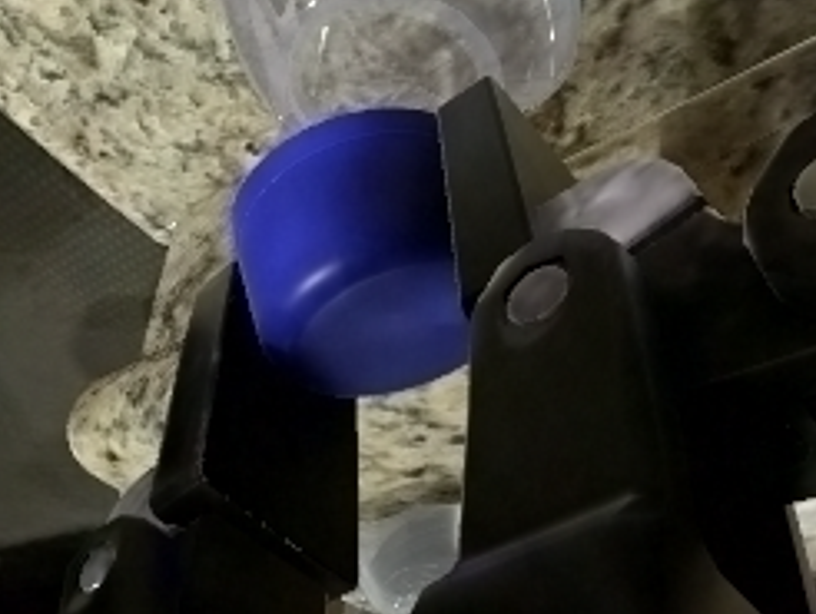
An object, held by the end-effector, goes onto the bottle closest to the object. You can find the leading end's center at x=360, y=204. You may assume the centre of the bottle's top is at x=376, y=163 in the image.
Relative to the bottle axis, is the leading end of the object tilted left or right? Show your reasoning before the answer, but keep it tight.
Leading end at x=360, y=204
10 mm back along its center line: x=384, y=271
If it were straight, that would be at x=354, y=270
The difference has a component of 30.3 px right
At about 9.18 px/mm, that's 30.3 / 9.18 = 3.3 mm
Its rear end leans asin(3.3 / 10) = 19° that way, so its leading end points left
So: Left
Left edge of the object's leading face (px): x=228, y=226
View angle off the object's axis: 51 degrees
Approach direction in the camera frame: [0.00, -0.67, 0.74]
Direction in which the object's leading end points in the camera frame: [-0.32, -0.69, 0.65]
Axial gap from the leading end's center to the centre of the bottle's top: 6.9 mm
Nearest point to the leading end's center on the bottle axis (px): x=373, y=203
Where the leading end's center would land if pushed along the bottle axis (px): x=364, y=164
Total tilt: 19 degrees
